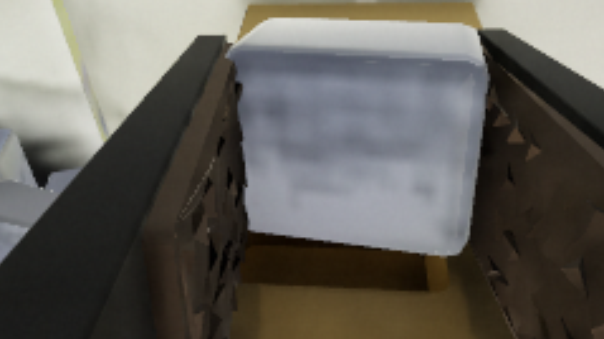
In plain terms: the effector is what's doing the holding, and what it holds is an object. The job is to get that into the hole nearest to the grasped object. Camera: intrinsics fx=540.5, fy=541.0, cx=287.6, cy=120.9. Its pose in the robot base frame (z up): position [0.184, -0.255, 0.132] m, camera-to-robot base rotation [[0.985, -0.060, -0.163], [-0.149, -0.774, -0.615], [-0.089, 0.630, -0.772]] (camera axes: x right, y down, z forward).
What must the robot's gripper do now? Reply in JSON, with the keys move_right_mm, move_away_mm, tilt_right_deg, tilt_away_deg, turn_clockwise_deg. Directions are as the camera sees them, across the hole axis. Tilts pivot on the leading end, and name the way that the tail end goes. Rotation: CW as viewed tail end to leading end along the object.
{"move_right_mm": -3.3, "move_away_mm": 0.0, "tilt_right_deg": 0, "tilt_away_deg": -15, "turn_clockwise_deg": -9}

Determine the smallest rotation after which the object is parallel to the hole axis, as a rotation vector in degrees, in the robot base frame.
[15, -2, 0]

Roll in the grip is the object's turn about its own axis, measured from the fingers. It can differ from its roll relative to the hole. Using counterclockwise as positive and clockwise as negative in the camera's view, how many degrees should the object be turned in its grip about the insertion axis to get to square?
+13°

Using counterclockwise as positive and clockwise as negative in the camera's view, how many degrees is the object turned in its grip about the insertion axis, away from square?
-13°

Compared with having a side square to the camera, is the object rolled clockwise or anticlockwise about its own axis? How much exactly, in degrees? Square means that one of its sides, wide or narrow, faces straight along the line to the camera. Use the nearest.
7° clockwise

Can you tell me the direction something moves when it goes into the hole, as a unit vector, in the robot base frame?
[-0.10, -1.00, 0.00]
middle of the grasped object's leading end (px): [352, 213]
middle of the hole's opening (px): [330, 232]
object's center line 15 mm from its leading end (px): [355, 121]
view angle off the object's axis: 57°
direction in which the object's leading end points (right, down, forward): [0.03, 0.92, 0.40]
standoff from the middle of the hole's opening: 4.6 mm
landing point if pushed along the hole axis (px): [352, 233]
